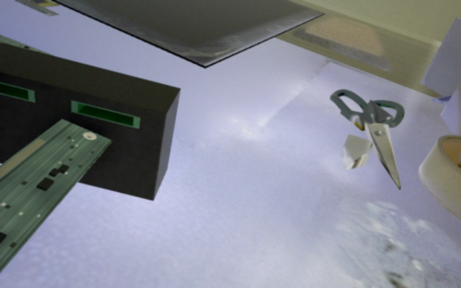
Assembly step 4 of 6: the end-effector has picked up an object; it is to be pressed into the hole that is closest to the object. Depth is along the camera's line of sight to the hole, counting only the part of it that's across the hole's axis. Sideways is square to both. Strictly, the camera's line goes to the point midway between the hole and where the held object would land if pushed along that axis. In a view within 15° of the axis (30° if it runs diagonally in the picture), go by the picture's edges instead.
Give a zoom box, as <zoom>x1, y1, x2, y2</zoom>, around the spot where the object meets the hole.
<zoom>0, 68, 220, 288</zoom>
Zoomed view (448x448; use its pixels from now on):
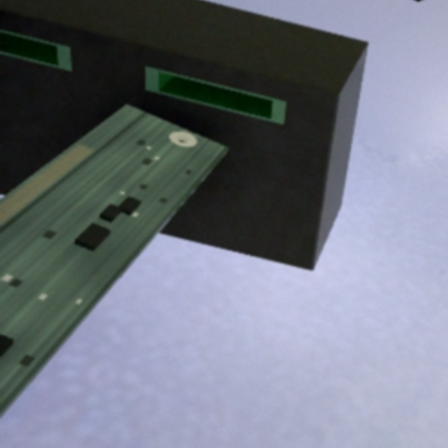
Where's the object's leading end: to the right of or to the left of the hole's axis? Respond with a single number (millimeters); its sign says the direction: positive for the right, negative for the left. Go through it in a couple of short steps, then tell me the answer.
Leading end at [177, 128], hole at [215, 95]
Gap along the axis ≈ 13.2 mm
Pushed straight in, it lands at [207, 95]
Its miss has a component of 6.5 px to the left
Scale that way ≈ 5.31 px/mm
Offset = 6.5 / 5.31 = 1.2 mm
Answer: -1.2
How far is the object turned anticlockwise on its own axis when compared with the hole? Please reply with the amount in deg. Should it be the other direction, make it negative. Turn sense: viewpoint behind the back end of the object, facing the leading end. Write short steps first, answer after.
Across its leading end, its midline runs from [126, 106] to [228, 149]
Matched to the hole, that would run from [124, 115] to [230, 140]
So it's rolled about 11° clockwise
Answer: -11
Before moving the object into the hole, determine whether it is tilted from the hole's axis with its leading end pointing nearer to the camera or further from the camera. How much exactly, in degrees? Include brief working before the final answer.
If it were straight, the object would be seen about 40° from end-on
It's seen about 33° from end-on
Its back end leans 40 - 33 = 7° nearer to the camera, so its leading end points further from the camera
Answer: 7° further
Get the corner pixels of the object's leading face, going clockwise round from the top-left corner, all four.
[127, 104], [228, 147], [227, 152], [125, 108]
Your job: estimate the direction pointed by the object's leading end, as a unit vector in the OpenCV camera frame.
[0.06, -0.42, 0.90]
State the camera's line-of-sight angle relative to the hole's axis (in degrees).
37
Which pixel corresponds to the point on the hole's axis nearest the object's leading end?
[186, 128]
